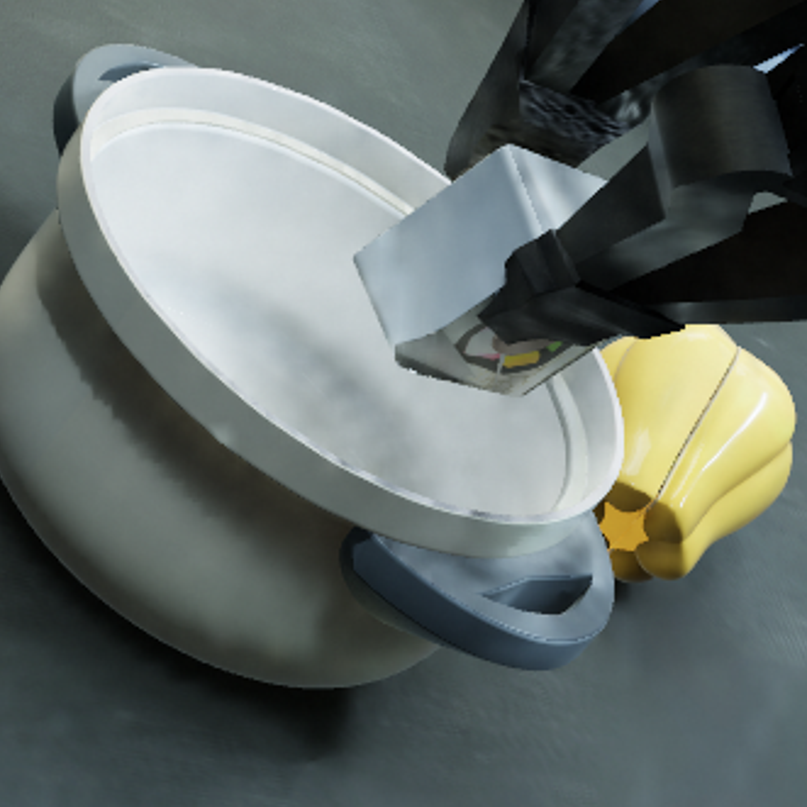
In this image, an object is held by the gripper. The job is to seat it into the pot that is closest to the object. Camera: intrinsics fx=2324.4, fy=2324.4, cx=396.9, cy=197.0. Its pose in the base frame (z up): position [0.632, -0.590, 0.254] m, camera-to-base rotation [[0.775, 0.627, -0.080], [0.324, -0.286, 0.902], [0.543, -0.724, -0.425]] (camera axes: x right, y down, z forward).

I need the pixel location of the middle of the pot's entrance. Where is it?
x=363, y=281

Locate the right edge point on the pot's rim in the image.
x=610, y=472

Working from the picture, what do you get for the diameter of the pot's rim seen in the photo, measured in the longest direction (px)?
621

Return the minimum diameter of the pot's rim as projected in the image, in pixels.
287

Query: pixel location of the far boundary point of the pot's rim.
x=444, y=183

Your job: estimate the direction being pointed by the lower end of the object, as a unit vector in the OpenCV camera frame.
[-0.72, 0.53, 0.44]

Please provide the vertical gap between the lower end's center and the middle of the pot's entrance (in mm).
8

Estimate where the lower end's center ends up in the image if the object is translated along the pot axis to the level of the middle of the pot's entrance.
x=409, y=363

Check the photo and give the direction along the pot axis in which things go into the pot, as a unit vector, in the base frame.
[0.00, 0.00, -1.00]

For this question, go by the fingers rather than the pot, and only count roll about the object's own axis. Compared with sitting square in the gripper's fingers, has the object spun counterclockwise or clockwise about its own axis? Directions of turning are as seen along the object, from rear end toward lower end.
counterclockwise

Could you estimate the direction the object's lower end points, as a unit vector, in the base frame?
[-0.26, 0.01, -0.97]

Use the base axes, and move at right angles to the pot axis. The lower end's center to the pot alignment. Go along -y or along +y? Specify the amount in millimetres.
13 mm +y

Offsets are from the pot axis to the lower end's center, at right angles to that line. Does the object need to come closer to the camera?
No.

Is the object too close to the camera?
Yes.

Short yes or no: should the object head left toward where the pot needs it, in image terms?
Yes

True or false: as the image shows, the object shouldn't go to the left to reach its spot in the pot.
False

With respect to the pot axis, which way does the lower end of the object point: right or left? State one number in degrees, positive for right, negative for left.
-15

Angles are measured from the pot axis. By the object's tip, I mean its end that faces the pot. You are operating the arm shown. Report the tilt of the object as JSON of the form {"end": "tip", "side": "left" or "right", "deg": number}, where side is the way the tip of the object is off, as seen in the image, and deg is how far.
{"end": "tip", "side": "left", "deg": 15}

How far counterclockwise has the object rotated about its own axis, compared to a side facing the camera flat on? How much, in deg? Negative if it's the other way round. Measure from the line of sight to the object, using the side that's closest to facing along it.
-28

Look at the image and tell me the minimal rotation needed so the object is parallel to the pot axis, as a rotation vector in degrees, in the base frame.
[-1, -15, 0]
